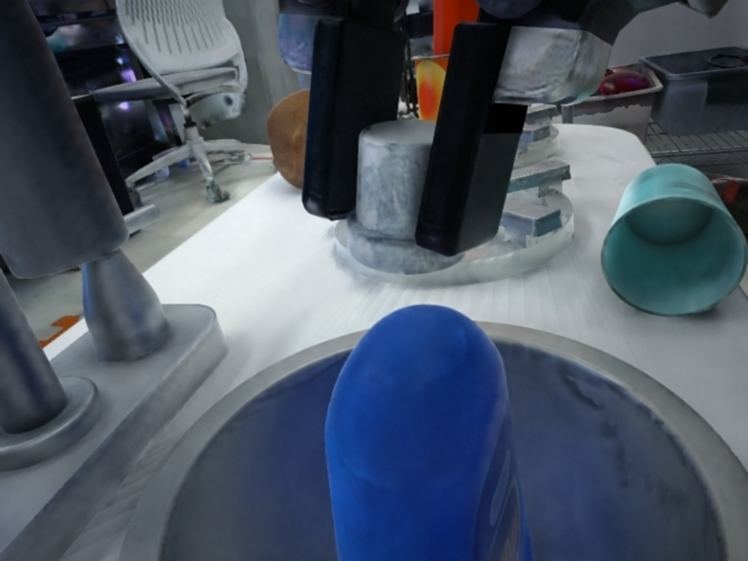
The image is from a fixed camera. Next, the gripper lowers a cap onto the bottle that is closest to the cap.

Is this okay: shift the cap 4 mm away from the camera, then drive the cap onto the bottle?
Not yet. Tilt the cap's tail end 7 degrees left and 4 degrees away from the camera, pivoting on its lower end. Then make that move, and guide it straight on.
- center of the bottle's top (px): (415, 319)
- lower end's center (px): (408, 246)
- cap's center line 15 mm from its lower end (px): (408, 178)
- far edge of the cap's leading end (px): (405, 221)
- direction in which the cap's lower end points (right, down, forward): [0.02, 0.86, 0.50]
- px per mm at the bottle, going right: 4.2
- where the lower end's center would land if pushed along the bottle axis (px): (418, 329)
